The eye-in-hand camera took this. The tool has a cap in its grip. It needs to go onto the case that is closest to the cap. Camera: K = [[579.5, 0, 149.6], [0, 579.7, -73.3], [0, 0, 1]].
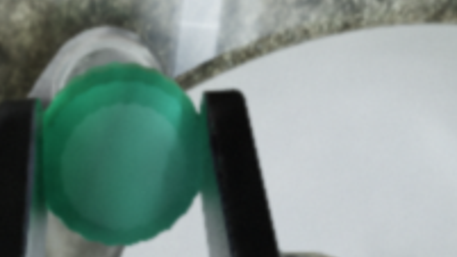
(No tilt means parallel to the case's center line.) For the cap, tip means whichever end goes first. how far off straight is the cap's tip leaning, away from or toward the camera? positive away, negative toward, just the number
+4.5°
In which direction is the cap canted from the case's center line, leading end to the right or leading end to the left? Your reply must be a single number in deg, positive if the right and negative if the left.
2.0
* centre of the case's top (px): (109, 97)
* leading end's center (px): (120, 145)
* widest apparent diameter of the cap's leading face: 171 px
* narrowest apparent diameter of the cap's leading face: 164 px
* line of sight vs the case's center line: 19.8°
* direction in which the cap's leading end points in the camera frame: [-0.10, 0.02, 0.99]
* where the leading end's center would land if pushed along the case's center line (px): (109, 98)
